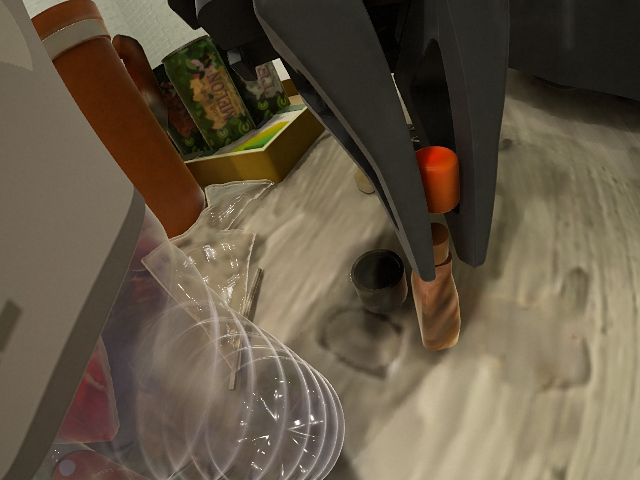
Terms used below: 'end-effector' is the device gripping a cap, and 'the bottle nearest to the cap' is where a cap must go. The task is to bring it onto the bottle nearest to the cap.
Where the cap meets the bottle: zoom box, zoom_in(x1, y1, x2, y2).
zoom_in(360, 140, 500, 280)
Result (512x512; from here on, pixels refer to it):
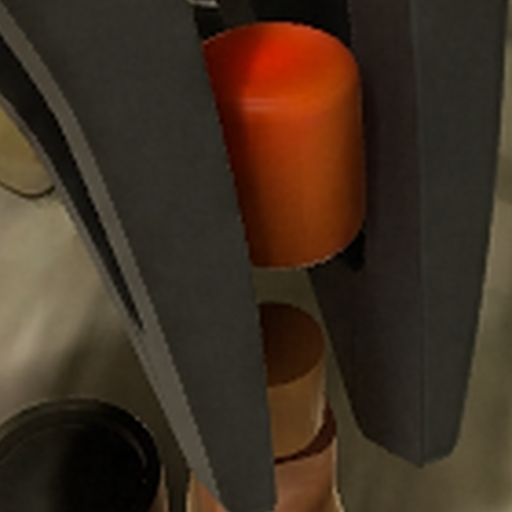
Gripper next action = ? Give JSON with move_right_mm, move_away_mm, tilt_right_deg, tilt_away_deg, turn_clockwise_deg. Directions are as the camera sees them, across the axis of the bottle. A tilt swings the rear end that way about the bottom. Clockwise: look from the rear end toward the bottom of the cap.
{"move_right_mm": -1.5, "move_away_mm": -0.6, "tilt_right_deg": 0, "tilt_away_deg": -2, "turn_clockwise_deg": 0}
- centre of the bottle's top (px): (268, 342)
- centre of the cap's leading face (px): (280, 219)
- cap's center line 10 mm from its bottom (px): (272, 102)
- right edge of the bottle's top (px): (325, 340)
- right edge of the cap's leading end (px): (365, 215)
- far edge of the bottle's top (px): (266, 300)
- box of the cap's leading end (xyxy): [196, 169, 365, 277]
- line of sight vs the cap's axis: 52°
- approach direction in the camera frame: [0.33, 0.66, 0.68]
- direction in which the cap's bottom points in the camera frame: [0.31, 0.69, 0.65]
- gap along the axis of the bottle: 12.4 mm
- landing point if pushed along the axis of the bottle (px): (286, 336)
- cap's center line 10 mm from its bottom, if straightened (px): (271, 105)
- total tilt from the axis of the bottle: 3°
